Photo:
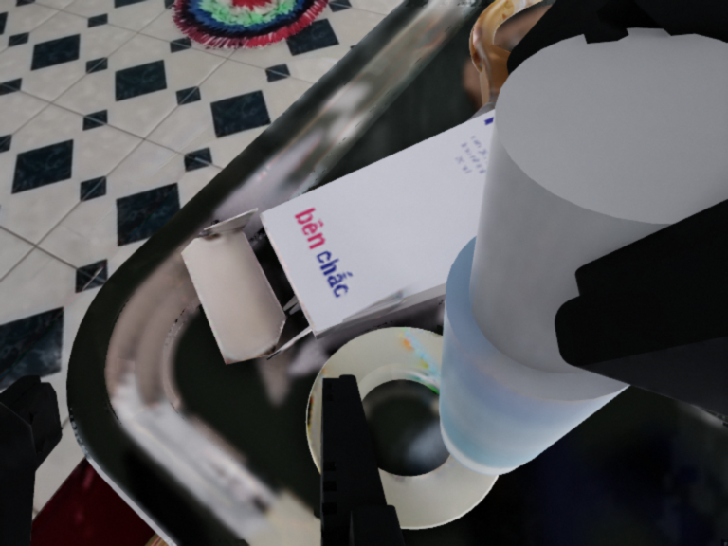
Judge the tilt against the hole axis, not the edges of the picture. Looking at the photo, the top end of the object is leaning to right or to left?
left

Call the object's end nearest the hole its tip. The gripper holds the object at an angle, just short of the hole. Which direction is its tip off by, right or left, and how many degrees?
Right, 4 degrees

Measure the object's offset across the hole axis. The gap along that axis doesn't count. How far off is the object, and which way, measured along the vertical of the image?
3.0 mm toward the bottom

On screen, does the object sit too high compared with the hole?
No

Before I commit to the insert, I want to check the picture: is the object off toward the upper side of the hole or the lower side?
It's off toward the lower side in the picture.

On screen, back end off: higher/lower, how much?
Higher, 2°

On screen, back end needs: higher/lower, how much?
Lower, 2°

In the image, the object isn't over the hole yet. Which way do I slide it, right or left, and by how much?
Left, 18.7 mm
